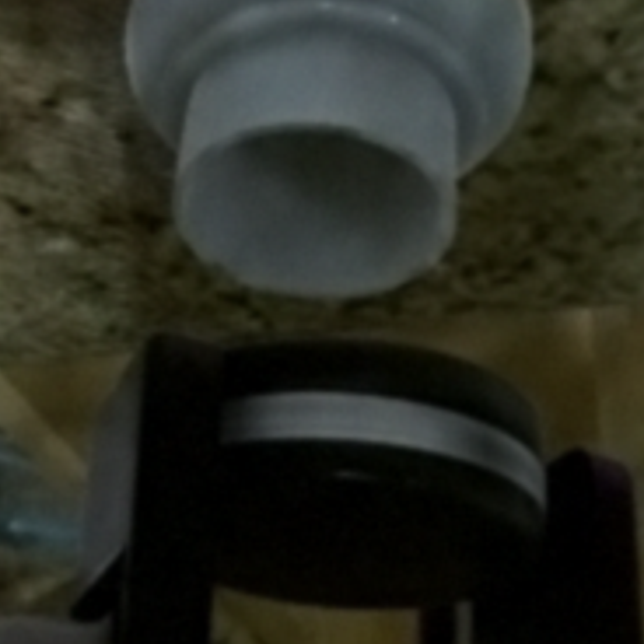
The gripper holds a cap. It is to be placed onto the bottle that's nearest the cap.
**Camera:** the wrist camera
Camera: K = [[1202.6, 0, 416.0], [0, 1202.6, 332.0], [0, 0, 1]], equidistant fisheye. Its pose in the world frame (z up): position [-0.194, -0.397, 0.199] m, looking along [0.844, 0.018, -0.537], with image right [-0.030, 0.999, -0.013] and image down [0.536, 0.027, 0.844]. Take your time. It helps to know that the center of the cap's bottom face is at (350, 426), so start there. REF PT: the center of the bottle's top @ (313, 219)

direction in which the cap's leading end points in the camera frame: [0.04, -0.87, 0.48]
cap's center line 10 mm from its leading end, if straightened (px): (346, 515)
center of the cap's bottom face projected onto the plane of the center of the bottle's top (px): (358, 245)
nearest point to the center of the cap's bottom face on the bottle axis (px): (299, 403)

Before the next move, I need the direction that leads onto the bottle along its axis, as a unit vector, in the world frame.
[0.00, 0.00, -1.00]

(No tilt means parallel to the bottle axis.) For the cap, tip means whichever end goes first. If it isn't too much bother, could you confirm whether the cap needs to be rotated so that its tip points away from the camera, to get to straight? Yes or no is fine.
Yes

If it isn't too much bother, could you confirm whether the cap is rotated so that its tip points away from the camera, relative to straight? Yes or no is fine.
No

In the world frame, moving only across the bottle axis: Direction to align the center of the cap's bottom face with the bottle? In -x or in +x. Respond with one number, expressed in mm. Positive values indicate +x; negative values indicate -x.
-4.5

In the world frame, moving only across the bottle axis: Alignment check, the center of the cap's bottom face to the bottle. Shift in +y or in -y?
-y

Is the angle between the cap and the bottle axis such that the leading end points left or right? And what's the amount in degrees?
right, 1 deg

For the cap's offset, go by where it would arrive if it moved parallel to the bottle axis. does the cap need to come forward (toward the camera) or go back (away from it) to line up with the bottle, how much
forward, 4.2 mm

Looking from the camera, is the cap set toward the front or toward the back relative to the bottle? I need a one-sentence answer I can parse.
It is set toward the back.
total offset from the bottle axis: 6.7 mm
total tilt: 4 deg
